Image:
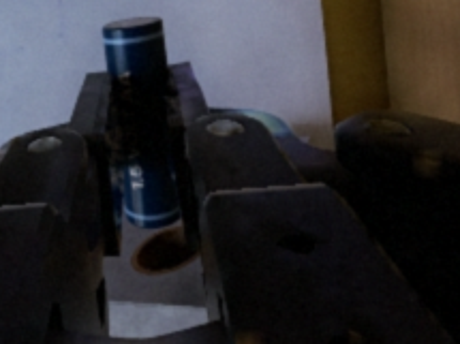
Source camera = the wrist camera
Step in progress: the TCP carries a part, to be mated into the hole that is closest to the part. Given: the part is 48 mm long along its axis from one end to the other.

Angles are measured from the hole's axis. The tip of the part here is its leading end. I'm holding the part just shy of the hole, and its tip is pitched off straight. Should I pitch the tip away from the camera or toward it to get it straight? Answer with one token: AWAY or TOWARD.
TOWARD
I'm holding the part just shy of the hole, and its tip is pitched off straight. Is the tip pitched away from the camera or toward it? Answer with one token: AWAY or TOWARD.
AWAY
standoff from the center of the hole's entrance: 9.2 mm
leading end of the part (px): [154, 215]
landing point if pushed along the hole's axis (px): [168, 253]
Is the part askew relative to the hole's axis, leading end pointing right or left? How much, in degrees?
left, 12°
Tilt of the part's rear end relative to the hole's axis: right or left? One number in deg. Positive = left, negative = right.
-12
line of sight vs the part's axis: 58°
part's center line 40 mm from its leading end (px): [133, 54]
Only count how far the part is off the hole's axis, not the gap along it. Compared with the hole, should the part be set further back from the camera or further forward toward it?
Further back
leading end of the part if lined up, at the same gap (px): [155, 211]
